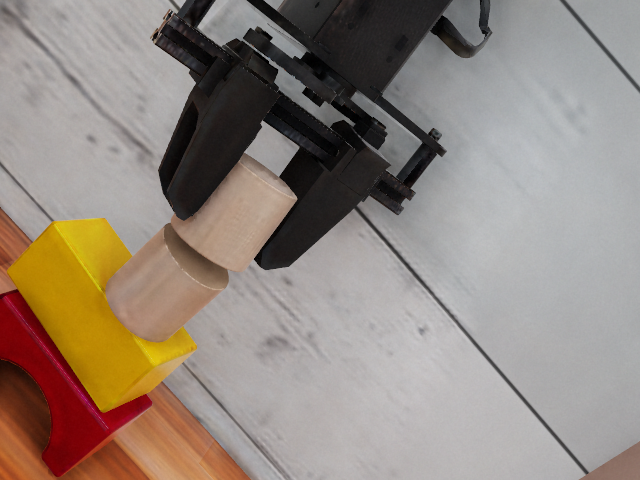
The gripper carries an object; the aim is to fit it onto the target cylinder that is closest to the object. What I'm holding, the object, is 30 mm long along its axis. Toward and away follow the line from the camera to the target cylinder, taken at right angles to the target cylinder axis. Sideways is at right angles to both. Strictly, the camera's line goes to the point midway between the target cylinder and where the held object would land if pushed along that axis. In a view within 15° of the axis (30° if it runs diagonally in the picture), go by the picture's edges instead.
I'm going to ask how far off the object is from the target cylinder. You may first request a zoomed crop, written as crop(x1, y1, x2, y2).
crop(90, 150, 290, 350)
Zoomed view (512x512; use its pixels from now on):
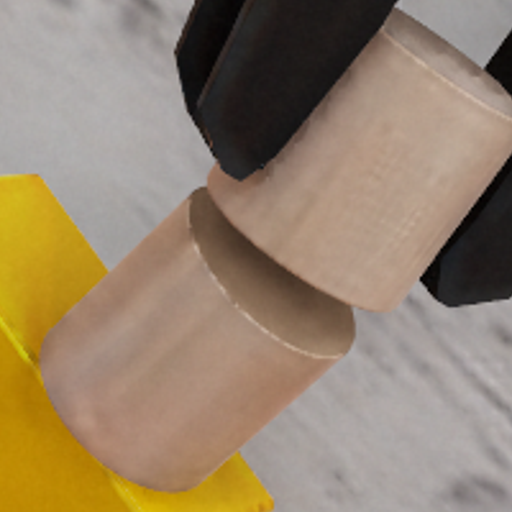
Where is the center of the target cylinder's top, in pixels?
x=274, y=268
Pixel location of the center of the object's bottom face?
x=301, y=243
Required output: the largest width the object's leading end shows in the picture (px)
232 px
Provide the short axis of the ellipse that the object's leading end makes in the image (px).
59 px
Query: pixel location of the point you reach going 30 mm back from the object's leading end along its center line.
x=439, y=53
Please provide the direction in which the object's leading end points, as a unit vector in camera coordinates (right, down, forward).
[-0.60, 0.79, 0.16]
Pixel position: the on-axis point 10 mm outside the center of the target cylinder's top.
x=327, y=219
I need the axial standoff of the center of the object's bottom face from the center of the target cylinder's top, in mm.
5.2 mm
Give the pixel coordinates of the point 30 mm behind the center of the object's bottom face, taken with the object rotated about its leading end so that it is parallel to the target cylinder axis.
x=467, y=90
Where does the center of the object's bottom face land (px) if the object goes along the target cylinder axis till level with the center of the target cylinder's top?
x=274, y=269
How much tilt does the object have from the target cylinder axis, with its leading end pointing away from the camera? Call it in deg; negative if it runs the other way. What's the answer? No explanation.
-9.7
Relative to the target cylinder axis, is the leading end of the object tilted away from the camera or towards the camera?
towards
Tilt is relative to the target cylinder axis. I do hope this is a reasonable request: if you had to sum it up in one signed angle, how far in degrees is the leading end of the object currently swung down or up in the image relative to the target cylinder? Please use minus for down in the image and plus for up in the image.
-10.9°
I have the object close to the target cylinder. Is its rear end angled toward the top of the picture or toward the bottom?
Top
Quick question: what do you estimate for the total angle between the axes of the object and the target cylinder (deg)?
14.5°
